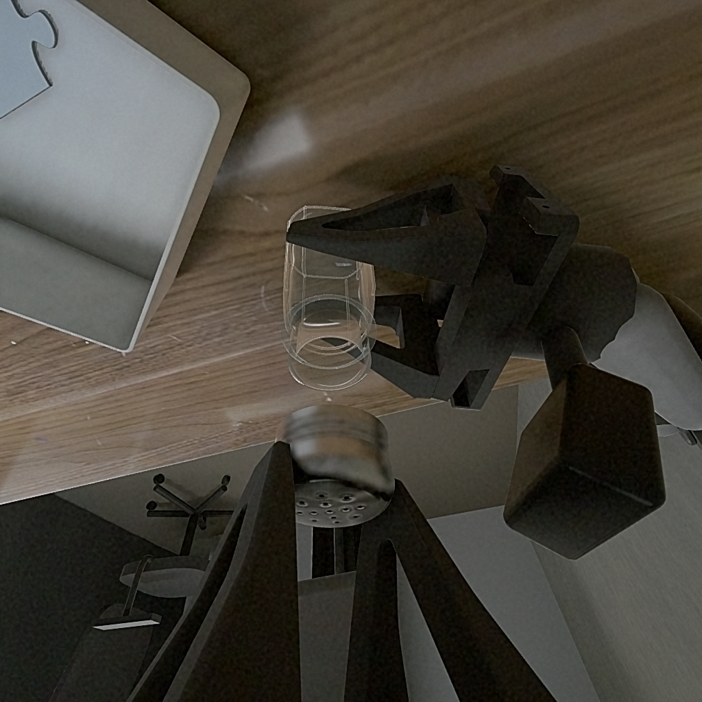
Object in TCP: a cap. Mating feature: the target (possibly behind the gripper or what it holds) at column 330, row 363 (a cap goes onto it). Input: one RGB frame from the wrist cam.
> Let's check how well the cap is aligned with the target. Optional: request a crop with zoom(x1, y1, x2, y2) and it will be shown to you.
zoom(160, 240, 480, 560)
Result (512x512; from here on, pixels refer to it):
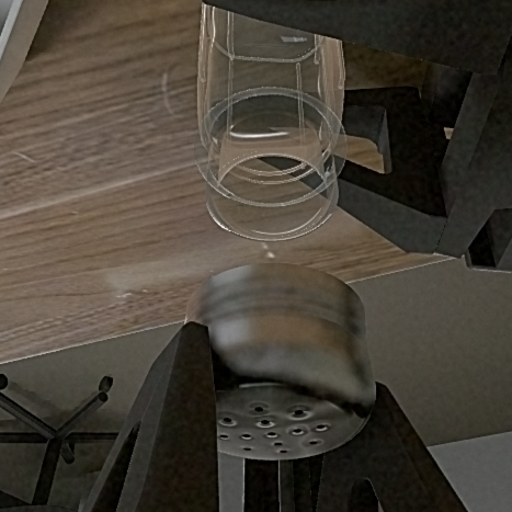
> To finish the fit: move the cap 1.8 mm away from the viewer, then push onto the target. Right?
No. That move goes the wrong way. Tilt the cap's rear end 3° to the right, pivoting on its leading end. Shift the cap 1.8 mm toward the viewer. Then guide it straight on.
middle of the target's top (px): [272, 198]
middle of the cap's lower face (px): [275, 318]
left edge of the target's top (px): [204, 200]
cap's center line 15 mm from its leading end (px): [273, 395]
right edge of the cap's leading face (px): [364, 318]
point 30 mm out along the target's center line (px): [275, 312]
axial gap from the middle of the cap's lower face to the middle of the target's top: 30.1 mm
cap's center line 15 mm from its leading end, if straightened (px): [277, 395]
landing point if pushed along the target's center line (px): [273, 204]
